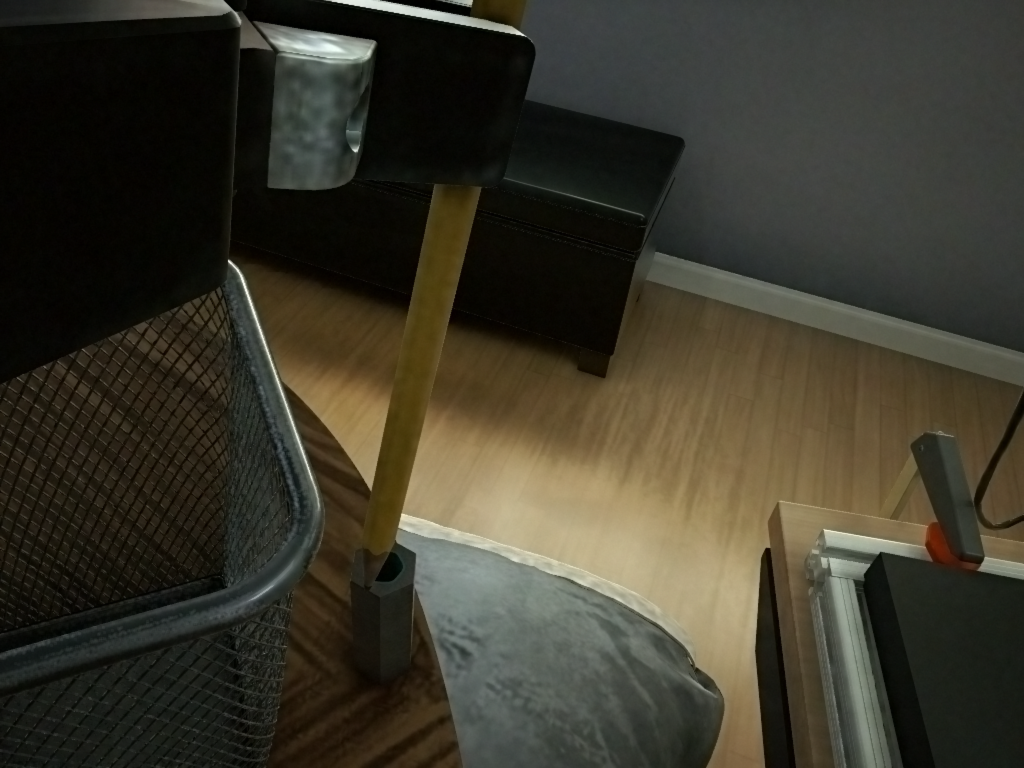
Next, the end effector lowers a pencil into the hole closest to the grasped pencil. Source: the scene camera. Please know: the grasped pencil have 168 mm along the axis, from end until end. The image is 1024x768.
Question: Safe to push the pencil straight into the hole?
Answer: No. Swing the pencil's top 9° to the left and 5° toward the viewer, pivoting on its lower end. Move the pencil 4.2 mm to the right and 7.3 mm away from the viewer. Then push it straight in.
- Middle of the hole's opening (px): (383, 566)
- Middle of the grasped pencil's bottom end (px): (366, 590)
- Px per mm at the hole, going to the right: 4.1
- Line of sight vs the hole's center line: 34°
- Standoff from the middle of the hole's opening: 1.1 mm
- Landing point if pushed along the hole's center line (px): (366, 593)
